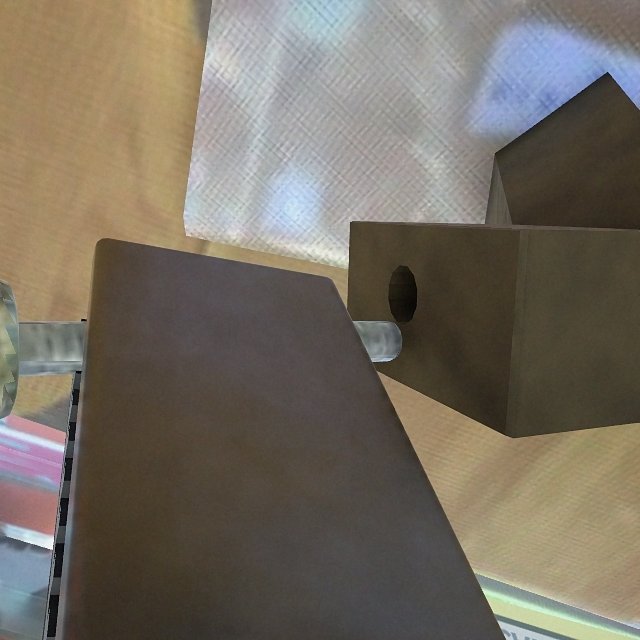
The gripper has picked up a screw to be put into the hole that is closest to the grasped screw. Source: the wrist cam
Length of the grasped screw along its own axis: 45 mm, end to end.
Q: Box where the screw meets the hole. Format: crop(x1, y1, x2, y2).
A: crop(300, 220, 540, 460)
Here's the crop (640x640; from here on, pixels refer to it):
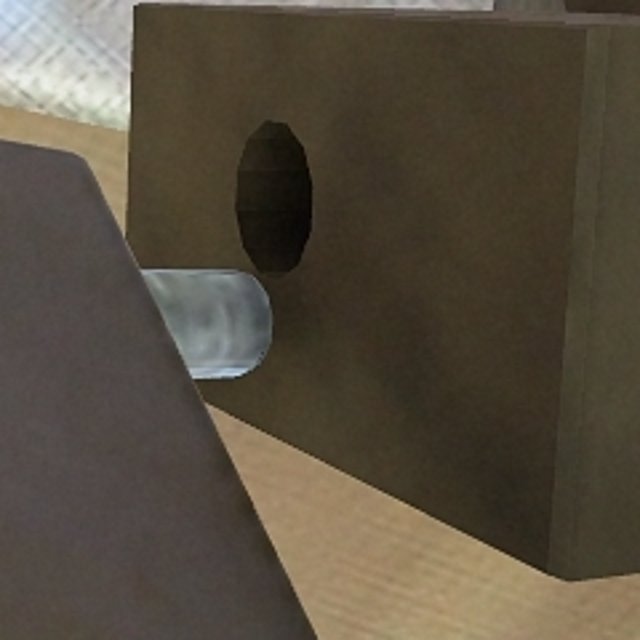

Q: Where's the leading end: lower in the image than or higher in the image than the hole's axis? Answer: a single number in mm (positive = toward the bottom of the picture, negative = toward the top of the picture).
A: 5

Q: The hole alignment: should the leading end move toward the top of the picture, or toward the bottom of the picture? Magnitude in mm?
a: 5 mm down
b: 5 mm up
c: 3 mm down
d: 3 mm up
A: b

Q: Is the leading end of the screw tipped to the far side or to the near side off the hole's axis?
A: Far side

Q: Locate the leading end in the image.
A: [245, 322]

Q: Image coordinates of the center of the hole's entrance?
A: [272, 199]

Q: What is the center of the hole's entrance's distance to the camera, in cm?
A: 8.1 cm

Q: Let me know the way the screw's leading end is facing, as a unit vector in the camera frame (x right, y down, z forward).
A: [0.85, 0.00, 0.53]

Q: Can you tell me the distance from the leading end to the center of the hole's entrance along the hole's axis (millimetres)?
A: 2

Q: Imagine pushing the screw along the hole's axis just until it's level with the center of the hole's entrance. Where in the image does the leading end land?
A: [280, 320]
